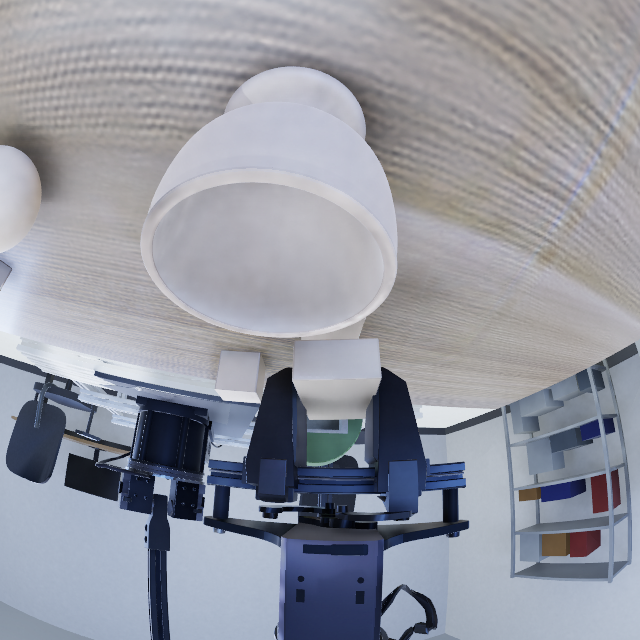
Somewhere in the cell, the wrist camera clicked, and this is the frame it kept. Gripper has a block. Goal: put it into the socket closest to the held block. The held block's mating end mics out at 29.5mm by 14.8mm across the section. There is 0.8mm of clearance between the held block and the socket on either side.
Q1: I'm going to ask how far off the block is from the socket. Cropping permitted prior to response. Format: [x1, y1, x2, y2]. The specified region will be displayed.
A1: [240, 320, 400, 480]
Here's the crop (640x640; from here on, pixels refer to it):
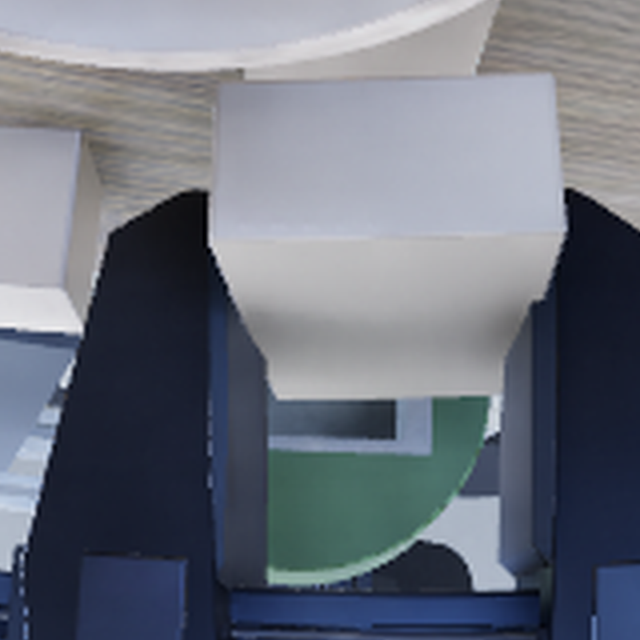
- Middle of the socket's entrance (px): (301, 382)
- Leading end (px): (393, 341)
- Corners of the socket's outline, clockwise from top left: (199, 324), (407, 333), (406, 440), (192, 431)
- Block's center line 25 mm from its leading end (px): (390, 282)
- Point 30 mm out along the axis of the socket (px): (303, 329)
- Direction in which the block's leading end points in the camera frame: [0.07, 0.50, 0.86]
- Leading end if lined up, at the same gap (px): (303, 331)
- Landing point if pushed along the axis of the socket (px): (378, 391)

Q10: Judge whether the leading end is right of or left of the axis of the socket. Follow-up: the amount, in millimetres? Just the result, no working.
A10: 11 mm right

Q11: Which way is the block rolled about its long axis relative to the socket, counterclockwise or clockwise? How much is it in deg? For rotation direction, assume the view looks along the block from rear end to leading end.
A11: 2 degrees counterclockwise

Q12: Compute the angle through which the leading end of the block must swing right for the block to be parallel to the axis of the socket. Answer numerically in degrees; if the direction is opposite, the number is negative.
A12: -5
